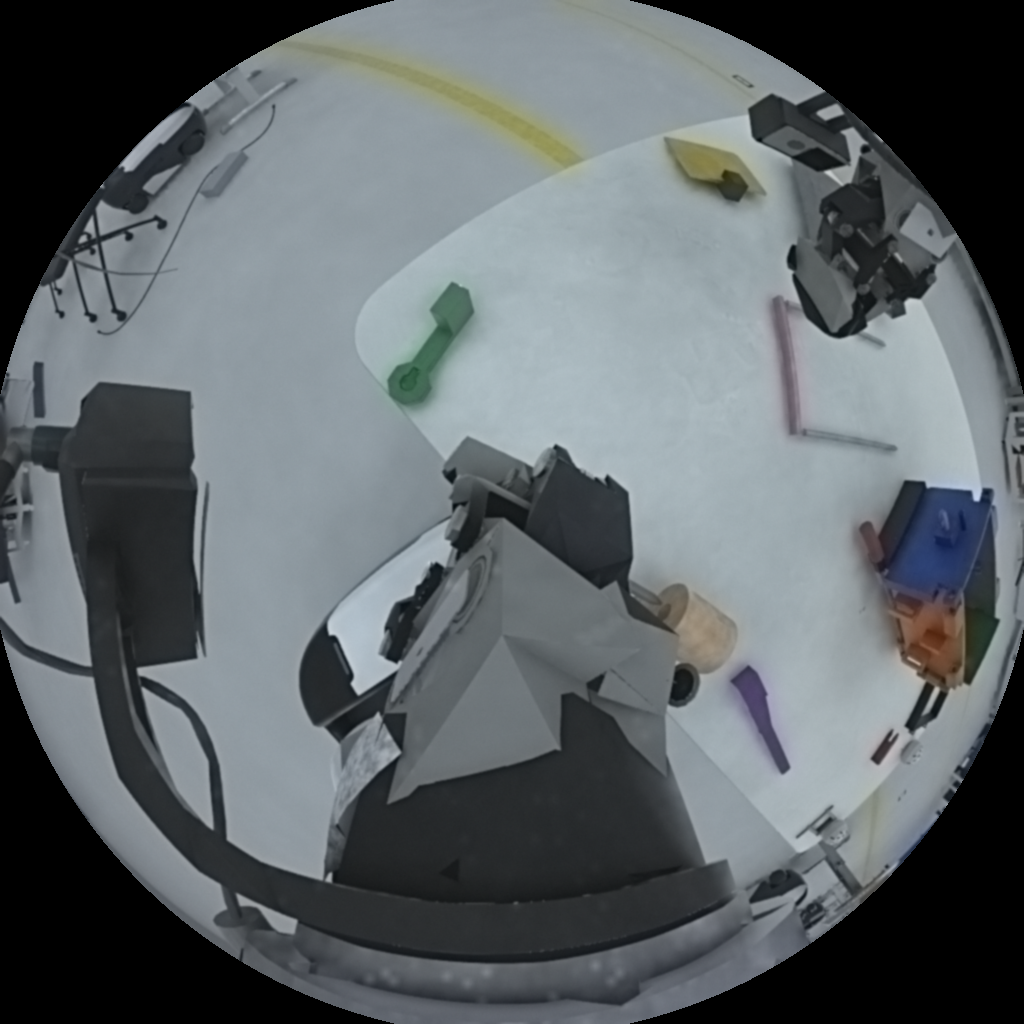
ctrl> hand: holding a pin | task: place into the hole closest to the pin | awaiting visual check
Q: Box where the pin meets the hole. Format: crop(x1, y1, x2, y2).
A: crop(600, 550, 700, 650)
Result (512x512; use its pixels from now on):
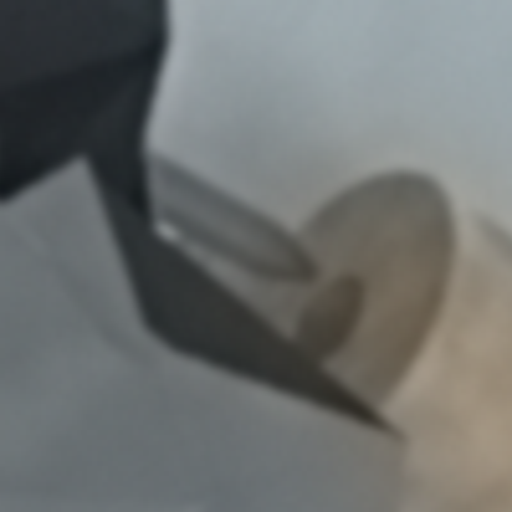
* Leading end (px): (313, 276)
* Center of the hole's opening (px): (328, 320)
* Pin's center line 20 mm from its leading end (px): (174, 196)
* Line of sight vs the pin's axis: 53 deg
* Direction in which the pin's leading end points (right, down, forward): [0.85, 0.50, 0.16]
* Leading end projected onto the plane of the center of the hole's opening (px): (336, 291)

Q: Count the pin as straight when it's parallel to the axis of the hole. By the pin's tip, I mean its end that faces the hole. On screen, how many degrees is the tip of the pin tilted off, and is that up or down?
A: 3°, up

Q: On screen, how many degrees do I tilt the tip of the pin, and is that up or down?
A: 3°, down

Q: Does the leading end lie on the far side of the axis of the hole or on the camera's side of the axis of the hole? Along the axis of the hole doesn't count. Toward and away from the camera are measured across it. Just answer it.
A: Far side

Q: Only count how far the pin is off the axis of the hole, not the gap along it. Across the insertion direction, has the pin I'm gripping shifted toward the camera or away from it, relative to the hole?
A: It has shifted away from the camera.

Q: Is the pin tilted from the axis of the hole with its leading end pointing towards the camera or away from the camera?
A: Away
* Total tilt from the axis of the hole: 7 deg
